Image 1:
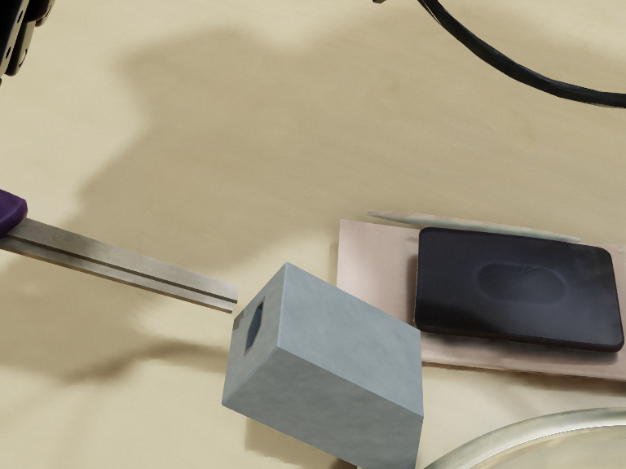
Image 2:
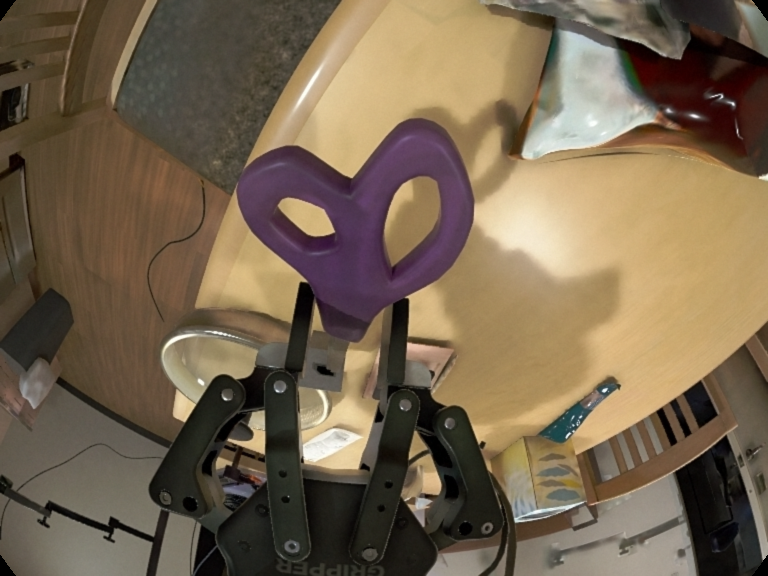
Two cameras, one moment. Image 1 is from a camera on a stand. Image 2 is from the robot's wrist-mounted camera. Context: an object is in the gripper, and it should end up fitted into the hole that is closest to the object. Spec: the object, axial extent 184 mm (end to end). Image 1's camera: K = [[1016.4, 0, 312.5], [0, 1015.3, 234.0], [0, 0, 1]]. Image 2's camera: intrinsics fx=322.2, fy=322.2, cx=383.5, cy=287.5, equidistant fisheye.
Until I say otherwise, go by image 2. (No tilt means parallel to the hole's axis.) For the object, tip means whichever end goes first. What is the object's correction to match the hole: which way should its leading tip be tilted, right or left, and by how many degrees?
Right, 4 degrees
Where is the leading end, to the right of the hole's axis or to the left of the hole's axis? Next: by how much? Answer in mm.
Right, 6.7 mm
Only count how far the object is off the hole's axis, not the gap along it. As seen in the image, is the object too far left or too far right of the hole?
Too far right
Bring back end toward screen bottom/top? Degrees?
Toward screen bottom, 15°
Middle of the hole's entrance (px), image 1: [254, 326]
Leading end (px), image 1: [237, 300]
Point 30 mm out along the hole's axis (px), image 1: [161, 280]
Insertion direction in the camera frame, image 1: [0.83, 0.44, 0.33]
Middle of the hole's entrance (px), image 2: [324, 369]
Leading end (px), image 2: [333, 370]
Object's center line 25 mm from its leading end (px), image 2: [335, 358]
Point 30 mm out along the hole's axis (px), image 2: [321, 367]
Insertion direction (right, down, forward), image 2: [-0.13, 0.29, 0.95]
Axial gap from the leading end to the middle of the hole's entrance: 6.4 mm
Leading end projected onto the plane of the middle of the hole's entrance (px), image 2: [333, 370]
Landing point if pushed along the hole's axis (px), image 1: [256, 309]
